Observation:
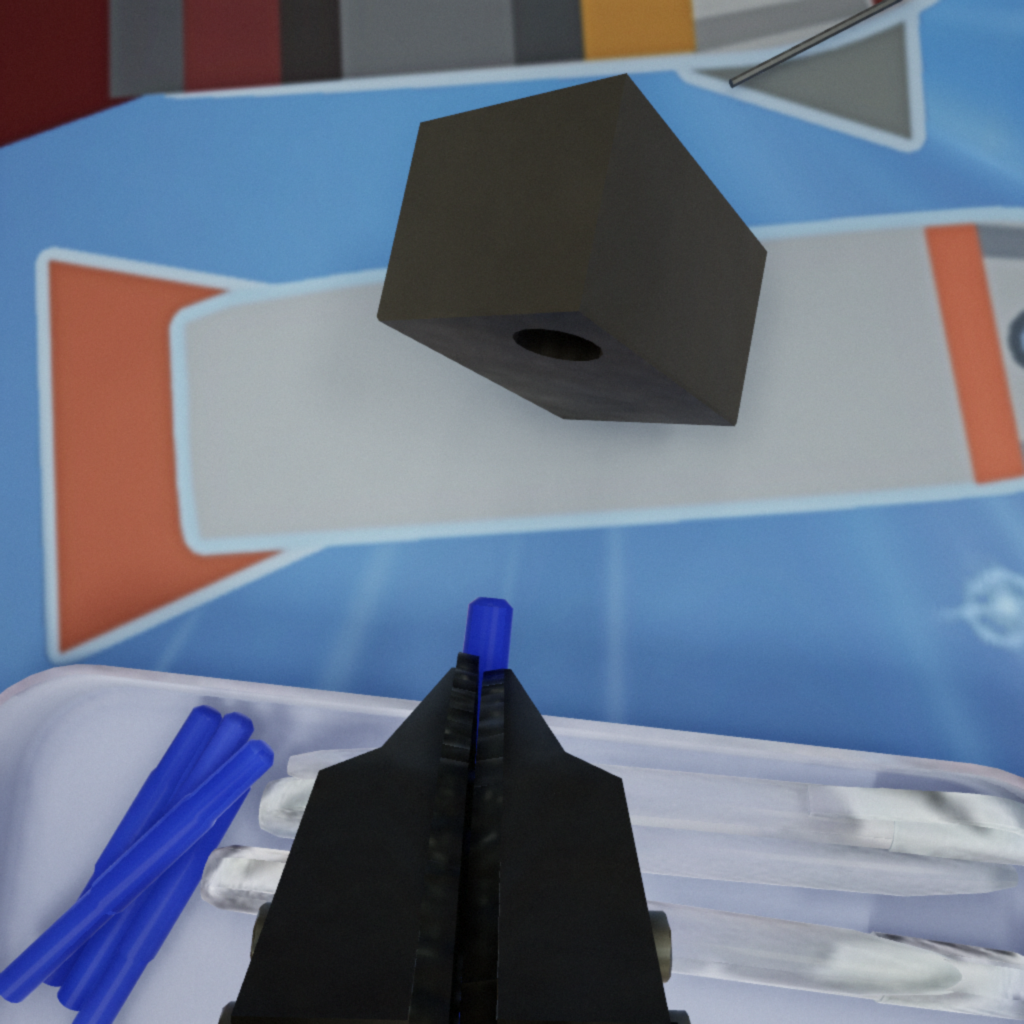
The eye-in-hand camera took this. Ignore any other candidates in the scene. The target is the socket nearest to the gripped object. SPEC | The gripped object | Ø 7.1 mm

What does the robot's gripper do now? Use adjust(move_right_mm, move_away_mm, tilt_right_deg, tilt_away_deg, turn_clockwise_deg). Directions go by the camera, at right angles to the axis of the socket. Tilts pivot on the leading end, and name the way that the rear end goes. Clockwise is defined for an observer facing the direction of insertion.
adjust(1.9, 1.6, -5, 0, 0)

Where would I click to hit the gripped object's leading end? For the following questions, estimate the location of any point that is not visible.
(491, 597)

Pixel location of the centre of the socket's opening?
(557, 345)

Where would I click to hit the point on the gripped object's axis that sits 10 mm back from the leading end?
(483, 674)

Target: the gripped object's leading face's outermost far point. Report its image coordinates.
(492, 597)

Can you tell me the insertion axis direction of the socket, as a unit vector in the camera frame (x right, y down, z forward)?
[0.20, -0.98, 0.10]

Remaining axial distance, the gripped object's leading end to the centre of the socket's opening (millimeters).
35.7 mm

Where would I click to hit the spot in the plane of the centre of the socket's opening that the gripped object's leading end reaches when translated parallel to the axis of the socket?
(544, 339)

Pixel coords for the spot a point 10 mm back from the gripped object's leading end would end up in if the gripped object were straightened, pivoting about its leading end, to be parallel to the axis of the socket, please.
(476, 673)

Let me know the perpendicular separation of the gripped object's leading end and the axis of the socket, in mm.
2.5
